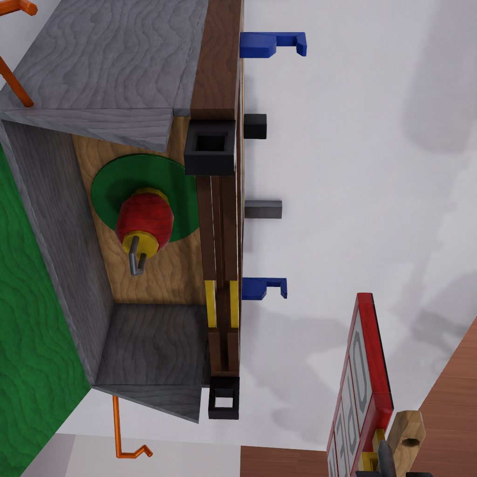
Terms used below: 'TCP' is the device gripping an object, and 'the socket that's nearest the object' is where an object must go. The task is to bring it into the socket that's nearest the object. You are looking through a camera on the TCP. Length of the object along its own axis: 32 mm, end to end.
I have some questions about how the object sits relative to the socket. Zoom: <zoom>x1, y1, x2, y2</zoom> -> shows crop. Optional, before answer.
<zoom>310, 337, 450, 477</zoom>
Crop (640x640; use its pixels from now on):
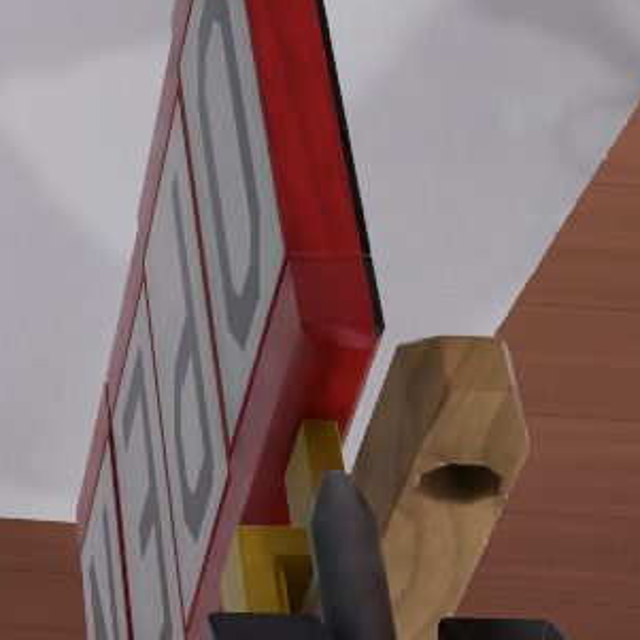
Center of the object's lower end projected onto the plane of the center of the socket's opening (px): (331, 453)
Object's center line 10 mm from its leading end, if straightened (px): (356, 599)
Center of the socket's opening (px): (458, 483)
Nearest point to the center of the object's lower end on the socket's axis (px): (462, 503)
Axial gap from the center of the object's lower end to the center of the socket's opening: 1.6 mm
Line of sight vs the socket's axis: 65 deg
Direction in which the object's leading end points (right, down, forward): [0.02, -0.74, 0.67]

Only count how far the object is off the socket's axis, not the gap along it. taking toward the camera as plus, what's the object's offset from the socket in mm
+7.3 mm

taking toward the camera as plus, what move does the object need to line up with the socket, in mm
-7.3 mm

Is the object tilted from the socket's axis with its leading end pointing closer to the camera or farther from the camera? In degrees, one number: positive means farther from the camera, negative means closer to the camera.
-4
